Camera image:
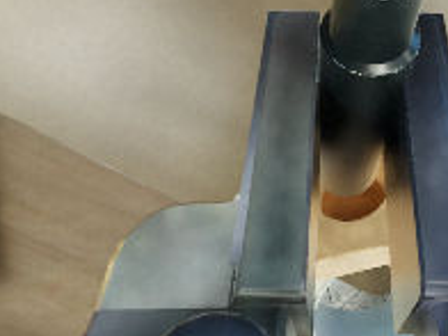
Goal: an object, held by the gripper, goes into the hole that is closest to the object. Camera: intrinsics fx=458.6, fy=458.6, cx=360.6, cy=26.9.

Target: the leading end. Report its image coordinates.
(345, 166)
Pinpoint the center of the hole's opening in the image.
(347, 174)
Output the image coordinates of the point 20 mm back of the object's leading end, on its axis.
(354, 122)
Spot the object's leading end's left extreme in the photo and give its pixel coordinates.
(314, 165)
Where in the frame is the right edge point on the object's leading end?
(376, 167)
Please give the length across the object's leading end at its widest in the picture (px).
62
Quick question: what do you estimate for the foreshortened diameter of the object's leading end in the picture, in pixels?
60
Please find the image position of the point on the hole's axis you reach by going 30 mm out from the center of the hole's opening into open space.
(337, 125)
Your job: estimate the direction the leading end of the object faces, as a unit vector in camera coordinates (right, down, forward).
[-0.09, 0.60, 0.80]
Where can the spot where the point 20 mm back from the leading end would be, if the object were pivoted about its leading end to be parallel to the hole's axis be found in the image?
(338, 132)
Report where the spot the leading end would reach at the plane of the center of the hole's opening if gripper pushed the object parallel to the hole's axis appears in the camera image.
(347, 174)
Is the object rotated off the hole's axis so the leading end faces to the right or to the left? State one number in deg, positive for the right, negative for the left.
-7
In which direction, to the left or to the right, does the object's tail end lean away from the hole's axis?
right
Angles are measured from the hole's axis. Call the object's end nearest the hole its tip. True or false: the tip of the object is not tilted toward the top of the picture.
True
